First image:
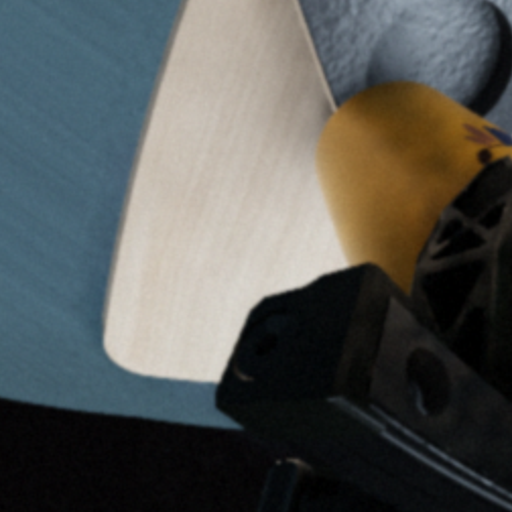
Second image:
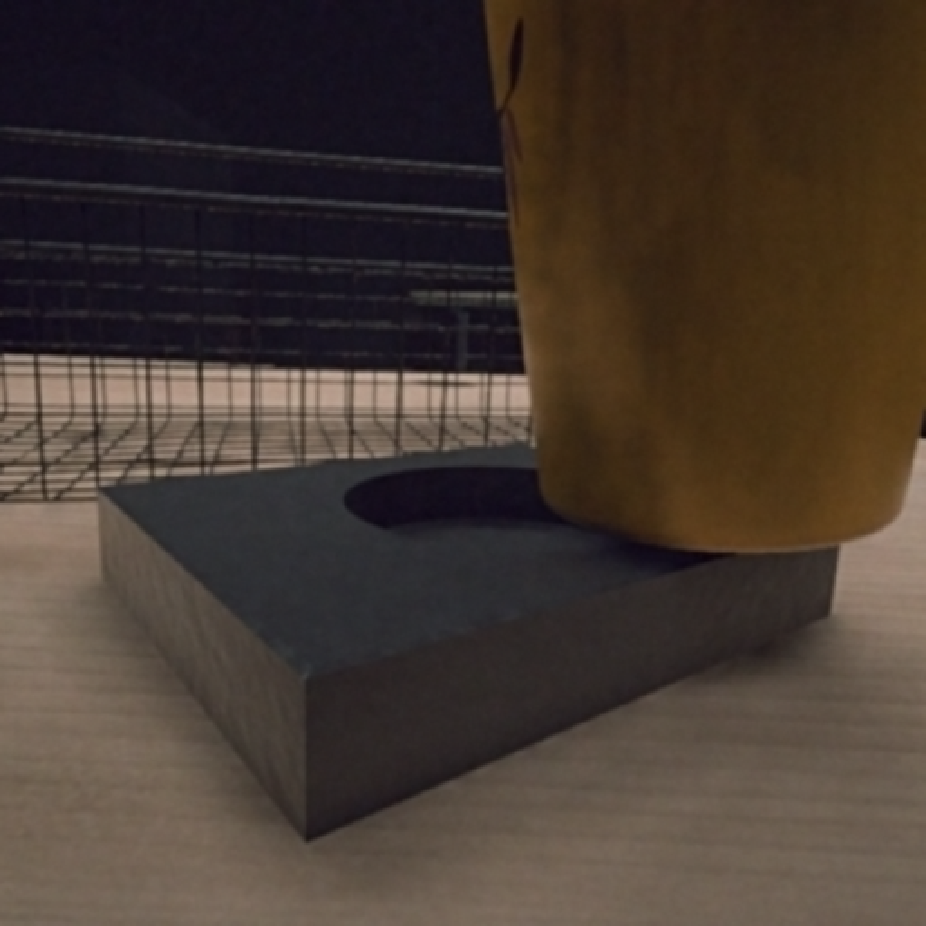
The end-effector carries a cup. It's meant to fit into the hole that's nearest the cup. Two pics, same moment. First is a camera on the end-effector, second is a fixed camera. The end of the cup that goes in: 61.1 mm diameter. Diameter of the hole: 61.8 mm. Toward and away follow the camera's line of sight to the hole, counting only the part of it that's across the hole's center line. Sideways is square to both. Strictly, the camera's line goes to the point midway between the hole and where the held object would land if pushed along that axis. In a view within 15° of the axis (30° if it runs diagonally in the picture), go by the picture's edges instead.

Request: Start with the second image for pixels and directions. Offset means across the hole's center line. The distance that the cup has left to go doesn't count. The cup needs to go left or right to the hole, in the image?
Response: Left
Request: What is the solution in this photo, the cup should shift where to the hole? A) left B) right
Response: A
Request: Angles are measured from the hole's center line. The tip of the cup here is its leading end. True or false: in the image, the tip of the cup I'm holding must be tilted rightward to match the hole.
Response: False
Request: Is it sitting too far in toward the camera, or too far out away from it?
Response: Too far in toward the camera
